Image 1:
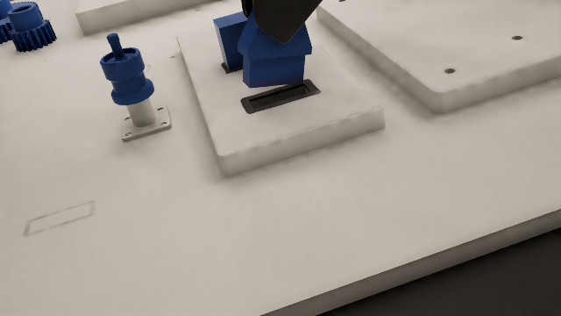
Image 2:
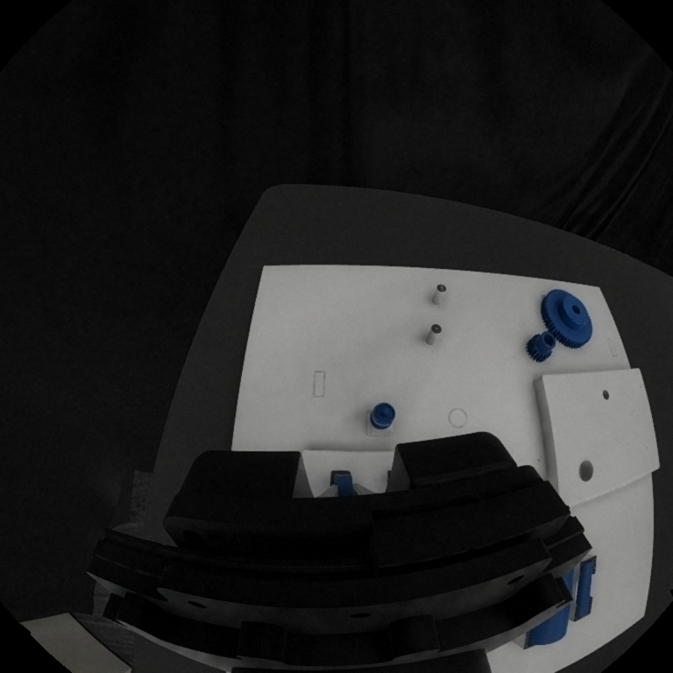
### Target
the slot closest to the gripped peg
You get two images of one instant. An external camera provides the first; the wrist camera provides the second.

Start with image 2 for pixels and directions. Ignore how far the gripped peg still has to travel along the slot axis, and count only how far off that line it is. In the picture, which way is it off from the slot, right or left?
right
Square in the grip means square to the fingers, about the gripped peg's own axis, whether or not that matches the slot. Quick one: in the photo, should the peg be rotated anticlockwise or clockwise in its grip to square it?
It should be rotated clockwise in its grip.
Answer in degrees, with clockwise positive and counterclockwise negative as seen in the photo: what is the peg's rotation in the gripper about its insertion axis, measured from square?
-3°
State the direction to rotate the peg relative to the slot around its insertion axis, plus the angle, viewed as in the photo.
clockwise, 8°
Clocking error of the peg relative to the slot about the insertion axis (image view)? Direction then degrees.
CCW 8 deg
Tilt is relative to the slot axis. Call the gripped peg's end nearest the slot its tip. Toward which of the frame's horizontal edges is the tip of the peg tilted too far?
Toward the top edge
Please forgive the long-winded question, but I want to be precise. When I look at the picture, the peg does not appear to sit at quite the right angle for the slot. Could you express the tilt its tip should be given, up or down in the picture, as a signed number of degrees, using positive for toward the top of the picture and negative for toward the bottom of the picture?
-15°
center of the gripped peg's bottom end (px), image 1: [273, 82]
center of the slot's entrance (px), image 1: [279, 96]
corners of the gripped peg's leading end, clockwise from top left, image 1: [242, 81], [294, 76], [303, 82], [249, 88]
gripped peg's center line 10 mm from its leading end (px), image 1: [274, 51]
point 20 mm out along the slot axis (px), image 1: [267, 37]
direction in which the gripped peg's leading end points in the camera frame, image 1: [-0.05, 0.88, 0.48]
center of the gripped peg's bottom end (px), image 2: [345, 488]
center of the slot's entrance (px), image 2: [340, 489]
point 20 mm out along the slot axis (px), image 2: [340, 490]
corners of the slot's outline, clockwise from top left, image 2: [334, 474], [346, 474], [346, 504], [333, 504]
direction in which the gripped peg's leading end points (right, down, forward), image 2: [0.00, 0.25, 0.97]
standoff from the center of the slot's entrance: 0.40 cm
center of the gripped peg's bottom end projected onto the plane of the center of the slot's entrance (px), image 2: [344, 488]
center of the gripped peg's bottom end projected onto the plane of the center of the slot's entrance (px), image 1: [275, 93]
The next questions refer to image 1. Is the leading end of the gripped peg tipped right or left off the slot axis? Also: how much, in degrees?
14 degrees left
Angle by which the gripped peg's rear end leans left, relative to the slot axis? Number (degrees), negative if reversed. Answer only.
-14
